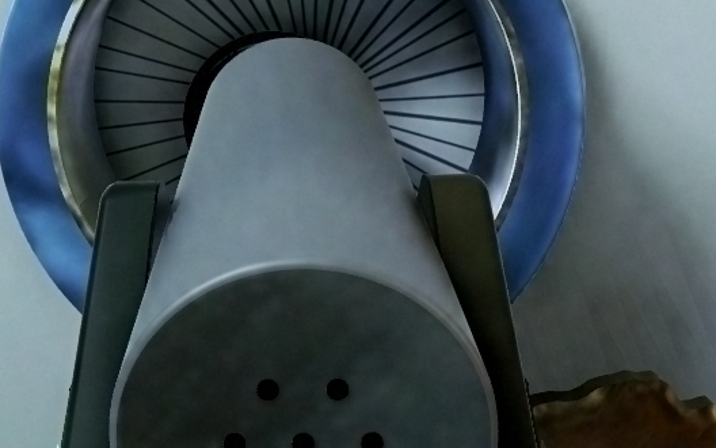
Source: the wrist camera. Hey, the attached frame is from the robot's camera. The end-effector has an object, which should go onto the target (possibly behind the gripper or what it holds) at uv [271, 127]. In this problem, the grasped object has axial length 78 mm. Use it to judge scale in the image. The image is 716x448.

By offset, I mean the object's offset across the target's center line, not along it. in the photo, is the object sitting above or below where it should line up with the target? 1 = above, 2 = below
1

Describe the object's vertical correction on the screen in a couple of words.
Move it down

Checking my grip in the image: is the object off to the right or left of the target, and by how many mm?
Right, 4 mm

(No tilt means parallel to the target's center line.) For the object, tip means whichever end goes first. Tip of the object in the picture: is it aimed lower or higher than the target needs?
higher

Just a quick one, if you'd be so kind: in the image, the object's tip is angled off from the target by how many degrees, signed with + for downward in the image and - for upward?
-7.6°
